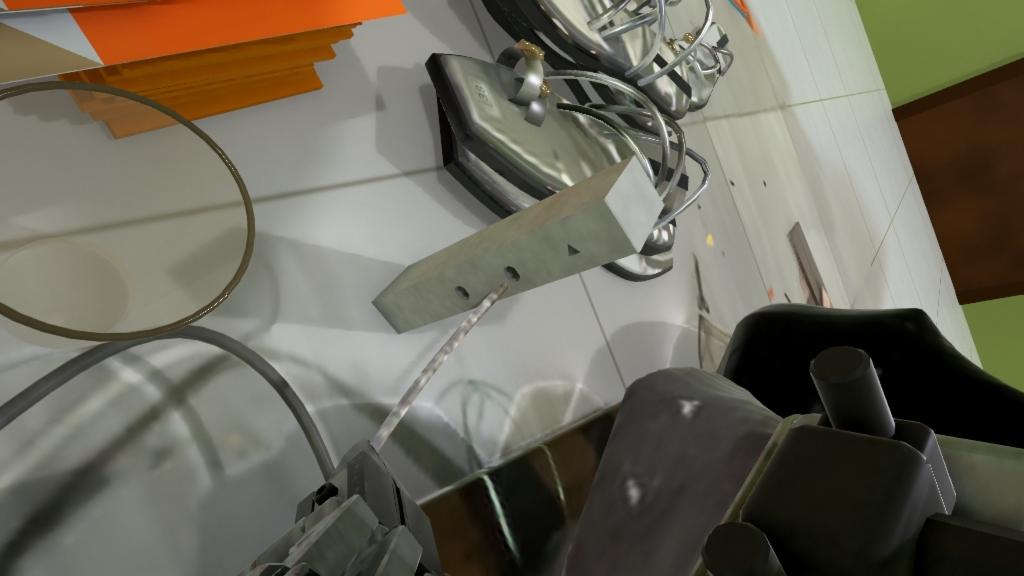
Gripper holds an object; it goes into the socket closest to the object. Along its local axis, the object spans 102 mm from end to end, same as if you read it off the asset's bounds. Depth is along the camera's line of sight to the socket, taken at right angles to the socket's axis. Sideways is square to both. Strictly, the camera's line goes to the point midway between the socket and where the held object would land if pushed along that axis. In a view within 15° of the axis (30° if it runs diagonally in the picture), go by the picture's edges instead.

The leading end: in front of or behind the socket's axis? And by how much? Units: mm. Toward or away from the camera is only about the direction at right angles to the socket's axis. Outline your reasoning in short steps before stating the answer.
Leading end at [504, 285], socket at [511, 274]
Gap along the axis ≈ 5.0 mm
Pushed straight in, it lands at [509, 278]
Its miss has a component of 4.4 px away from the viewer
Scale that way ≈ 1.64 px/mm
Offset = 4.4 / 1.64 = 2.7 mm
=> Behind, 2.7 mm
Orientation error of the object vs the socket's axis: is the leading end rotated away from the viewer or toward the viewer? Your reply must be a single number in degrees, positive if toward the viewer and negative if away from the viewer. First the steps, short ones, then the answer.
Leading end at [504, 285]
50 mm back along its center line: [438, 370]
If it were straight, that would be at [438, 369]
The difference has a component of 0.9 px away from the viewer
At about 1.47 px/mm, that's 0.9 / 1.47 = 0.6 mm
Its rear end leans asin(0.6 / 50) = 1° that way, so its leading end points toward the viewer
=> 1
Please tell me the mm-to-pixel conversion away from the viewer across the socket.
1.6
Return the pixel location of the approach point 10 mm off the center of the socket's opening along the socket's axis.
[500, 288]
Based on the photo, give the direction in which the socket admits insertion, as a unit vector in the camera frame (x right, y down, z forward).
[0.45, -0.59, 0.67]
